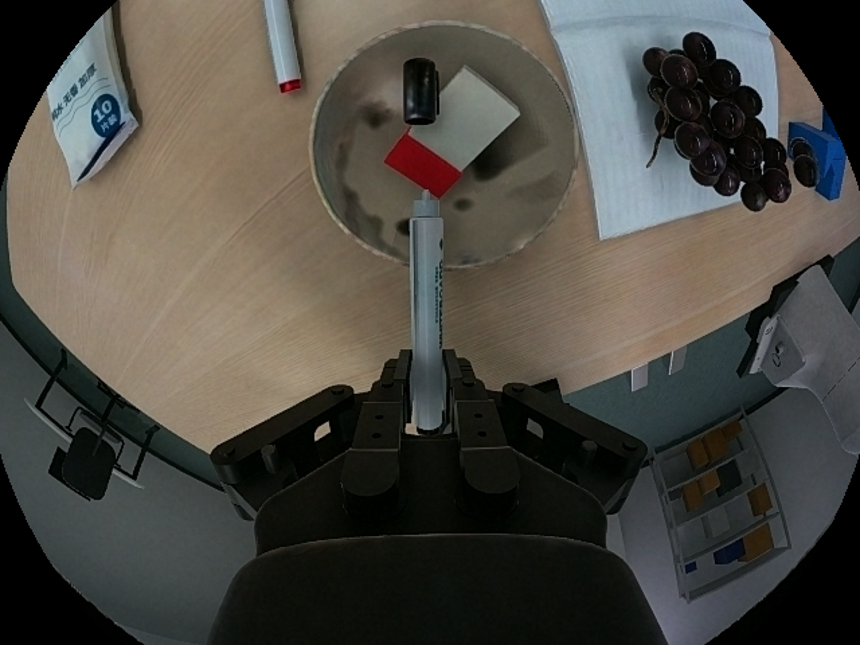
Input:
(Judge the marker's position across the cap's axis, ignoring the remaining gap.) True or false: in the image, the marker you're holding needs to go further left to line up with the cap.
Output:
True
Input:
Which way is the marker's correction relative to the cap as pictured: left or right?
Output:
Left
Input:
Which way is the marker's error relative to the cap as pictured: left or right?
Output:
Right
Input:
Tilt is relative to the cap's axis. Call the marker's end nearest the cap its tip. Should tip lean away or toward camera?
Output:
toward
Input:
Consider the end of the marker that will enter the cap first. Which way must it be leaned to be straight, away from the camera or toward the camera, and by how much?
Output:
Toward the camera, 4°
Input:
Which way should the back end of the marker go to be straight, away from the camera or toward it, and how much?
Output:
Away from the camera, 4 degrees.
